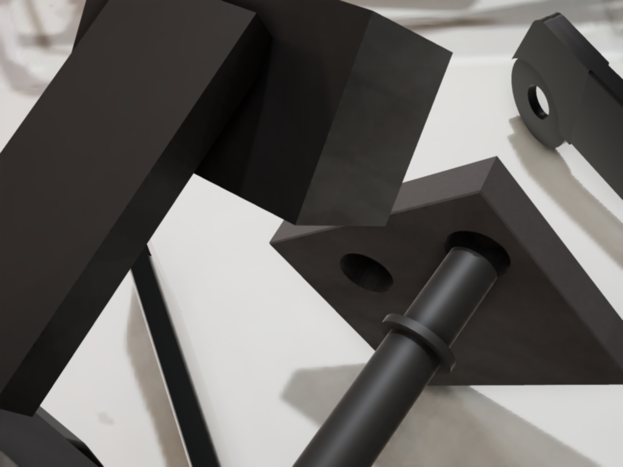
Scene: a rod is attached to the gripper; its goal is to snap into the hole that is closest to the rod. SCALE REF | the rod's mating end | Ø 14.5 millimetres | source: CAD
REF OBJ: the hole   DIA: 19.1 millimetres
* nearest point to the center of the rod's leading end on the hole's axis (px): (471, 265)
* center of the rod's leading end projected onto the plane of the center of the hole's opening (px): (478, 253)
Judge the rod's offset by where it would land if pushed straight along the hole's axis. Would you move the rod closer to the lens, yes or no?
No
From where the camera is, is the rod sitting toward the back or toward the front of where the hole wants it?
front
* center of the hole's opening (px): (476, 254)
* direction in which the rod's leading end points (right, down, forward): [0.59, -0.72, 0.36]
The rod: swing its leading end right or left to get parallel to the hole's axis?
left
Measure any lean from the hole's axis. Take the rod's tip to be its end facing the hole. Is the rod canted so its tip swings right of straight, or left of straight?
Right
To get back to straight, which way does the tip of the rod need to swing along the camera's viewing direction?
Away from the camera
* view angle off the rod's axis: 63.6°
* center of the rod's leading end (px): (473, 264)
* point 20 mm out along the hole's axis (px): (451, 310)
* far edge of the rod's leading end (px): (468, 275)
